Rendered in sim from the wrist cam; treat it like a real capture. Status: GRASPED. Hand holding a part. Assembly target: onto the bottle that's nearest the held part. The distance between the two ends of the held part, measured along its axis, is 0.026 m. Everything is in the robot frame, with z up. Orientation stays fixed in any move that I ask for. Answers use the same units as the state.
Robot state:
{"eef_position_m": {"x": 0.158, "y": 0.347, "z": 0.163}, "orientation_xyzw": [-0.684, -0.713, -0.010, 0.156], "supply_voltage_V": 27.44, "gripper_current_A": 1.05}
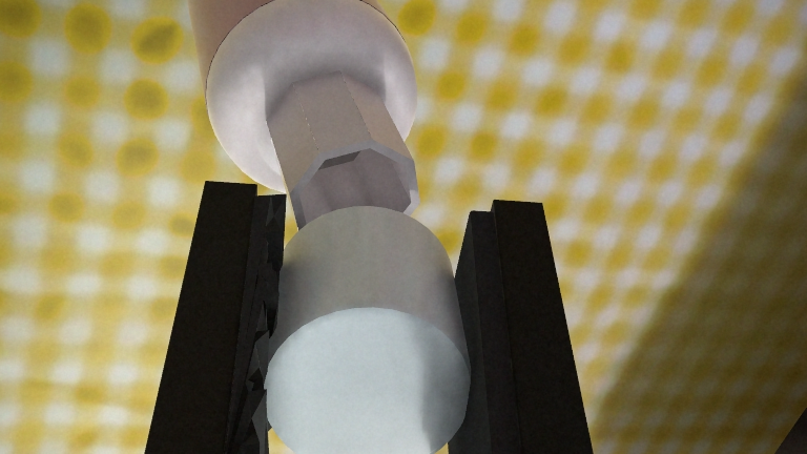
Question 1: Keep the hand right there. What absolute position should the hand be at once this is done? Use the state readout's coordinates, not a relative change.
{"x": 0.158, "y": 0.347, "z": 0.163}

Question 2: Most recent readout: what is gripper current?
1.05 A
